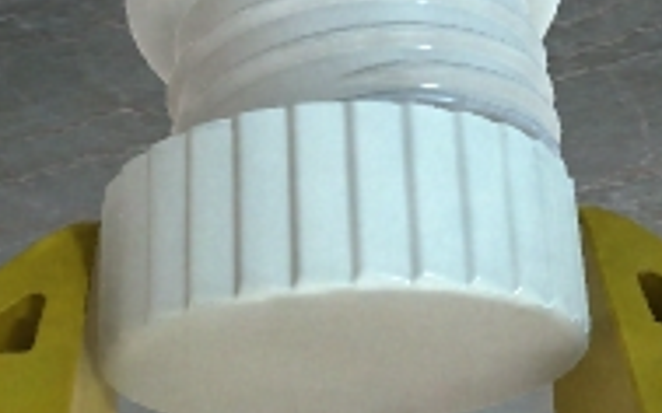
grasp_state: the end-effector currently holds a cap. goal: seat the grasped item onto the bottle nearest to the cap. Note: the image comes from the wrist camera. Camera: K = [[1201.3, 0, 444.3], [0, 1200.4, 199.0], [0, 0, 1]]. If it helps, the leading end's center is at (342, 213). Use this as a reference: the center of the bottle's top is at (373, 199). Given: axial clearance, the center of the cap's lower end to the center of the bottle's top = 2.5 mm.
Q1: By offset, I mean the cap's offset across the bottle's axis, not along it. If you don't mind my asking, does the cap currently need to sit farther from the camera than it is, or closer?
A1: farther

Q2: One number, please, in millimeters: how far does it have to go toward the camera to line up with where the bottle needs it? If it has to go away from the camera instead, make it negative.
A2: -3 mm

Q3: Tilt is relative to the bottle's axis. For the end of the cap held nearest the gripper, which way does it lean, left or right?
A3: left

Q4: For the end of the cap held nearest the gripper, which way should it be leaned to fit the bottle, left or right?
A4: right

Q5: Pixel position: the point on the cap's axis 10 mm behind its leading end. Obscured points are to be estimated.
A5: (347, 318)

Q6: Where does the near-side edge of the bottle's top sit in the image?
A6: (364, 104)

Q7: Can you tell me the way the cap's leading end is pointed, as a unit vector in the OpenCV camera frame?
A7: [-0.08, -0.91, 0.41]

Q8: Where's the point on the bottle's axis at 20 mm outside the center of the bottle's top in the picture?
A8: (399, 406)

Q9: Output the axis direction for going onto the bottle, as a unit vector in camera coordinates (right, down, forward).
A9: [-0.14, -0.90, 0.41]

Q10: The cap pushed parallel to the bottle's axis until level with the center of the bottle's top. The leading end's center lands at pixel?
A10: (339, 188)

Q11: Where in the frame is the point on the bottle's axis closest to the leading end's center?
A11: (376, 223)
